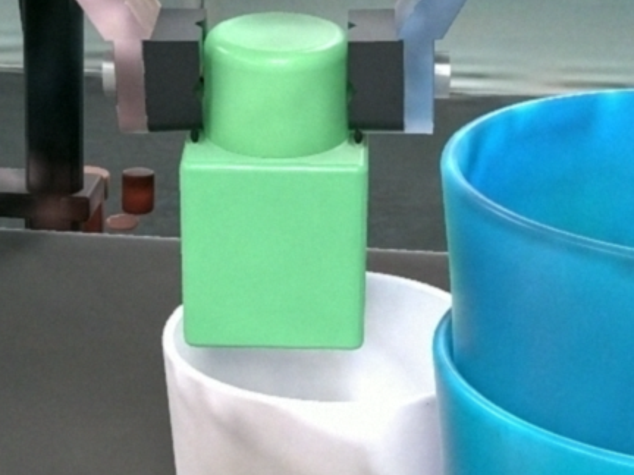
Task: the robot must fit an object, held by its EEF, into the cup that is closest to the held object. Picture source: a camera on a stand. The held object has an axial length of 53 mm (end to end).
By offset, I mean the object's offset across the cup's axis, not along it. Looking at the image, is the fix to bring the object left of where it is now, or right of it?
The fix is to bring it right.
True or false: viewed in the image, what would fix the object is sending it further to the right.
True
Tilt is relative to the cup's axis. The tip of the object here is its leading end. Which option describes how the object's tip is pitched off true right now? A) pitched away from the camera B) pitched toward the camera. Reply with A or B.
A
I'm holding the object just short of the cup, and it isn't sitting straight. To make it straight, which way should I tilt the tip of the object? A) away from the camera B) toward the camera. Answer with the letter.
B
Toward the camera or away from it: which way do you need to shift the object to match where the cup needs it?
Away
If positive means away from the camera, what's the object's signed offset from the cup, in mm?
-8 mm
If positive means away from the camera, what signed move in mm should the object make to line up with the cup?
+8 mm
